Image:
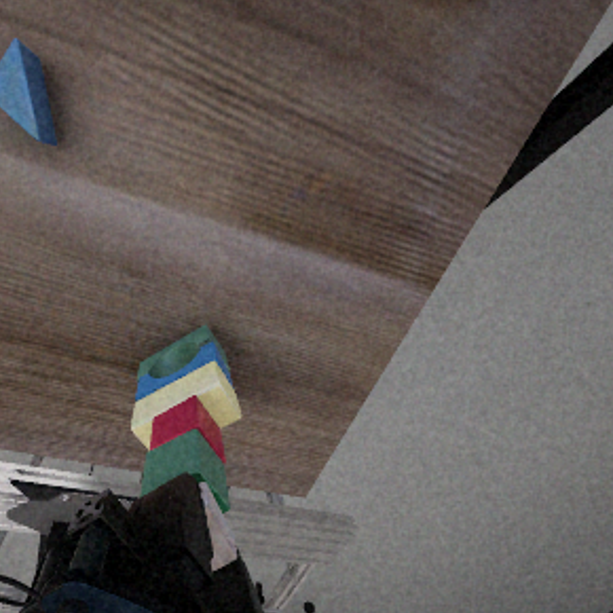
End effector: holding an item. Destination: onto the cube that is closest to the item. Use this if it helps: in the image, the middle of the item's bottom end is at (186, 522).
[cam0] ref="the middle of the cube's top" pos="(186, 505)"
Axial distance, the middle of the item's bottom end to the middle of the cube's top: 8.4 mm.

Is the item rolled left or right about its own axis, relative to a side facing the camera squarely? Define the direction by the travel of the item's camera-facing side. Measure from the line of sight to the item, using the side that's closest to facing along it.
Left
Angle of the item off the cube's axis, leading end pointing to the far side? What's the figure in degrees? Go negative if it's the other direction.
+14
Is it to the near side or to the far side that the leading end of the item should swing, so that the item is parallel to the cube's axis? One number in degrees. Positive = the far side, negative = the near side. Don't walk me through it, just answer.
-14
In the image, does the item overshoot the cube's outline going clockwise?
Yes.
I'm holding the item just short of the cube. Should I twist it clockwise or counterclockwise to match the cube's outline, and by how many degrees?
Counterclockwise, 6 degrees.
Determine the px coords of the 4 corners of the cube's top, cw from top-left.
(137, 499), (199, 470), (232, 511), (175, 536)
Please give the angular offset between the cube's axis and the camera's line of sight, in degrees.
50°
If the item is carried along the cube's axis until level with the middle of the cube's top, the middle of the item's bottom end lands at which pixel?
(185, 505)
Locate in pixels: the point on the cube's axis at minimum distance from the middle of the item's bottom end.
(186, 521)
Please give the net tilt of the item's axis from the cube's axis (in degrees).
14°
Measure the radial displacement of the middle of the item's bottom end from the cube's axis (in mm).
0.3 mm
